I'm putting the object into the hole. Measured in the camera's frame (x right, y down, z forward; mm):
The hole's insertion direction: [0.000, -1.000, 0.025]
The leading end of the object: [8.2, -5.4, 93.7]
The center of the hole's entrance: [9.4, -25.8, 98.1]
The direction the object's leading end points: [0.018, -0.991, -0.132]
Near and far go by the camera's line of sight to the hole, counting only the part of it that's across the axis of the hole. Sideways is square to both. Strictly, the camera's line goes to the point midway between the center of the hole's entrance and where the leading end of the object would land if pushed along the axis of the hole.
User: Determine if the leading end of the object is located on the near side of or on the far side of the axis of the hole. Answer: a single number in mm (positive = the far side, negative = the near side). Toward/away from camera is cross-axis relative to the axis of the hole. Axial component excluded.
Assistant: -4.0
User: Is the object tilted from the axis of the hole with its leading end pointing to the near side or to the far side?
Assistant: Near side
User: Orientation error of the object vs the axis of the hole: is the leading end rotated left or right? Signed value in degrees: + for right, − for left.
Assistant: 2
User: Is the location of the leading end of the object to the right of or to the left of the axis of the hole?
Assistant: Left
